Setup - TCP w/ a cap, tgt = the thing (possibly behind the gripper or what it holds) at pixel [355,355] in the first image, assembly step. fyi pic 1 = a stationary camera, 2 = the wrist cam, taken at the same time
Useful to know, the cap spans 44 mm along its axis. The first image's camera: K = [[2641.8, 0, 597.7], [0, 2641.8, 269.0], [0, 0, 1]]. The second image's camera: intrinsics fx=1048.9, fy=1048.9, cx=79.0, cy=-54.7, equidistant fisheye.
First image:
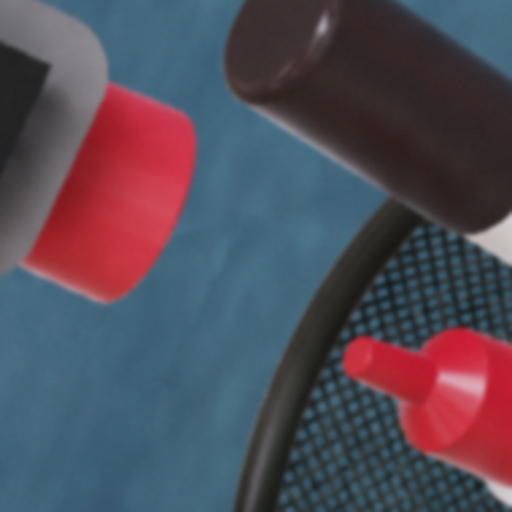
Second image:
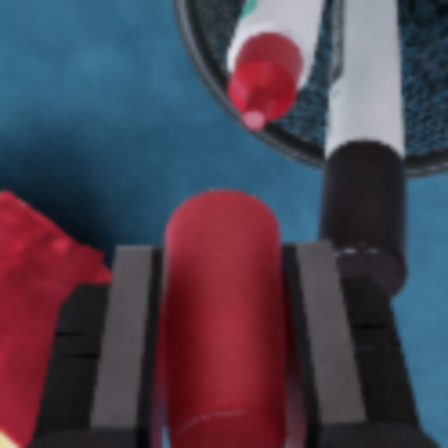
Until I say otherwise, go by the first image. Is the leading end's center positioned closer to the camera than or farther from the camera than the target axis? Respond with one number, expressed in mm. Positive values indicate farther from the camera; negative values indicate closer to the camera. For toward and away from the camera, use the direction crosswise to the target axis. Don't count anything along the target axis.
-2.5
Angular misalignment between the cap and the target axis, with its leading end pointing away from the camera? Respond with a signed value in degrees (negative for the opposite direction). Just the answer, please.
-8.3
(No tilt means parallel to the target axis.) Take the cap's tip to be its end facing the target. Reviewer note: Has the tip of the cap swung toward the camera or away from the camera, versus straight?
The tip has swung 8.3° toward the camera.
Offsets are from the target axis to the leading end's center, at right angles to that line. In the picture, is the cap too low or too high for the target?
It's too high in the picture.
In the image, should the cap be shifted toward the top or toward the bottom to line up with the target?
Toward the bottom
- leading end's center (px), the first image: (142, 207)
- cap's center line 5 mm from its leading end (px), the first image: (90, 185)
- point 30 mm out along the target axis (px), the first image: (83, 250)
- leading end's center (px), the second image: (222, 236)
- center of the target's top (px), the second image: (254, 119)
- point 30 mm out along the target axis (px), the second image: (234, 216)
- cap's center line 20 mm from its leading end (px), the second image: (225, 320)
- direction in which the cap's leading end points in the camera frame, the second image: [0.10, -0.35, 0.93]
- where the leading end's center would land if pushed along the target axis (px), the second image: (242, 145)
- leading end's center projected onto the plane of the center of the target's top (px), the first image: (390, 309)
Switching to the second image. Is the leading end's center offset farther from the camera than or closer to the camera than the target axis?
farther
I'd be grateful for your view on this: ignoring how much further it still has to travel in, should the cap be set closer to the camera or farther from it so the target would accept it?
closer
